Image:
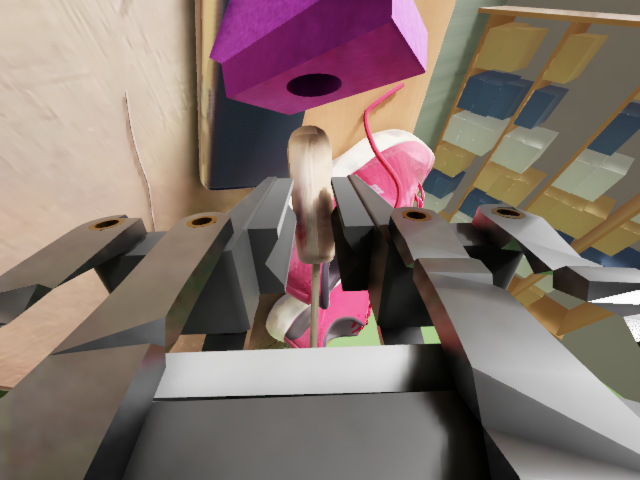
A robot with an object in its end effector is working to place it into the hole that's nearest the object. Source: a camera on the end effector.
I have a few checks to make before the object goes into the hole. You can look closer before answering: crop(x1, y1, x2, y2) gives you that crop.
crop(190, 30, 500, 340)
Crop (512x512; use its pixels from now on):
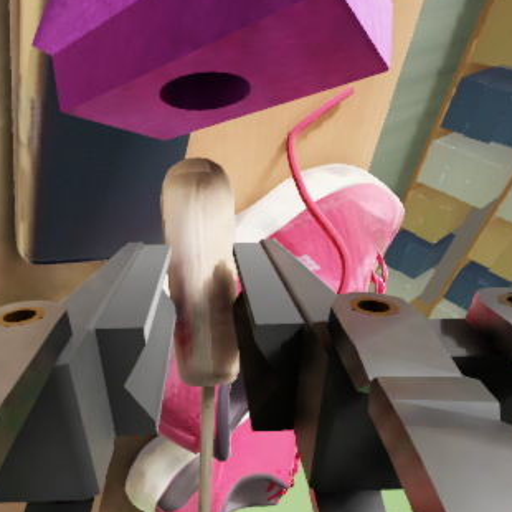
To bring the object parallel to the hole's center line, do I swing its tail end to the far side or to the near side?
Far side
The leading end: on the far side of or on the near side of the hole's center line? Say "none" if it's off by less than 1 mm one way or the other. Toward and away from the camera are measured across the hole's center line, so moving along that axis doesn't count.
Near side
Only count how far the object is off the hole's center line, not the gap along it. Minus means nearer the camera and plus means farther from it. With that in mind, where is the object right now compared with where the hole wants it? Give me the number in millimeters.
-5.5 mm
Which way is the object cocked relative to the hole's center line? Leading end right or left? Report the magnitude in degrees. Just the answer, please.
0°
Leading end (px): (195, 162)
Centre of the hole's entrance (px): (205, 93)
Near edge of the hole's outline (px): (204, 71)
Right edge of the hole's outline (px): (251, 90)
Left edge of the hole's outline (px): (159, 96)
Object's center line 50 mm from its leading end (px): (205, 326)
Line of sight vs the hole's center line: 70°
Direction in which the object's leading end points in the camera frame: [-0.06, -0.99, -0.13]
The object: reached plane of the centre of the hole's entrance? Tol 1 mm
No
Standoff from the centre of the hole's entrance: 20.0 mm
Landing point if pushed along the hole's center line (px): (189, 86)
